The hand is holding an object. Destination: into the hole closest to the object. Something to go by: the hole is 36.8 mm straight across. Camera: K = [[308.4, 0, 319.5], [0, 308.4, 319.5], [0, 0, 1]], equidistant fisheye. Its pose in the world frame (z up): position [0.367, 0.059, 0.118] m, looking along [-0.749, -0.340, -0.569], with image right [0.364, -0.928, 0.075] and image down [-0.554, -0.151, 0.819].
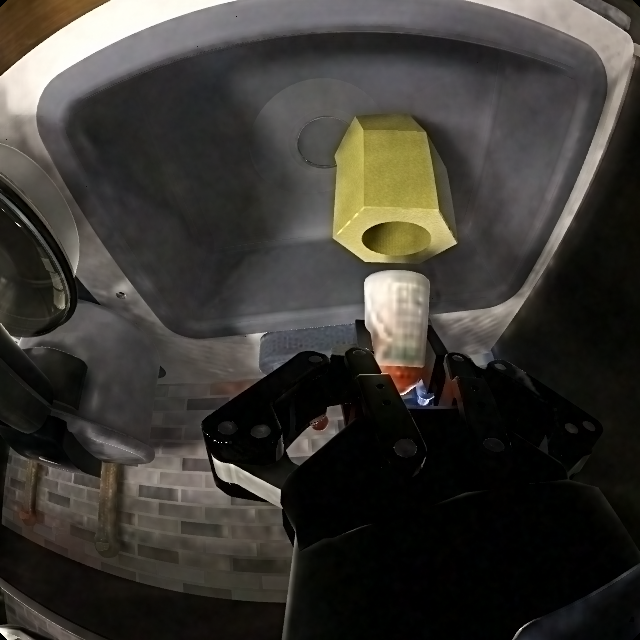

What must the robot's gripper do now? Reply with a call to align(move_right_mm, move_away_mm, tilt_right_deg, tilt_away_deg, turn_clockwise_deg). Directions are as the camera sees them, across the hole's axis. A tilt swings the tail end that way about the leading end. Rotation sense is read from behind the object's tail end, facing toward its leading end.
align(0.1, -11.0, 1, -4, 0)
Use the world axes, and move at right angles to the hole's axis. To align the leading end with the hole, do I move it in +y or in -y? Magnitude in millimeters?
+y, 6.2 mm
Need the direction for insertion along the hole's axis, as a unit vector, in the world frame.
[0.39, 0.00, -0.92]
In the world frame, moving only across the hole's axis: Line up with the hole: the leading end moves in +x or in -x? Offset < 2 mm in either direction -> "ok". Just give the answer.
+x
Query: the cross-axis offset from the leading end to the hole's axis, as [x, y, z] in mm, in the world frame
[8.4, 6.2, 3.5]
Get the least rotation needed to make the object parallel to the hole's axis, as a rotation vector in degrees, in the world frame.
[-1, 3, 0]
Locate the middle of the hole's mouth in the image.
[396, 240]
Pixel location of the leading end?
[397, 279]
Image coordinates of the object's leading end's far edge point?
[397, 288]
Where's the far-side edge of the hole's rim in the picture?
[396, 255]
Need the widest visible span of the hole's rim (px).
70 px
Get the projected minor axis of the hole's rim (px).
34 px
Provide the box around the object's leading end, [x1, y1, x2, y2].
[365, 268, 428, 288]
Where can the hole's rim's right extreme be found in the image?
[431, 240]
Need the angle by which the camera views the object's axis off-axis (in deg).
72°
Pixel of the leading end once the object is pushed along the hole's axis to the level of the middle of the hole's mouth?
[396, 249]
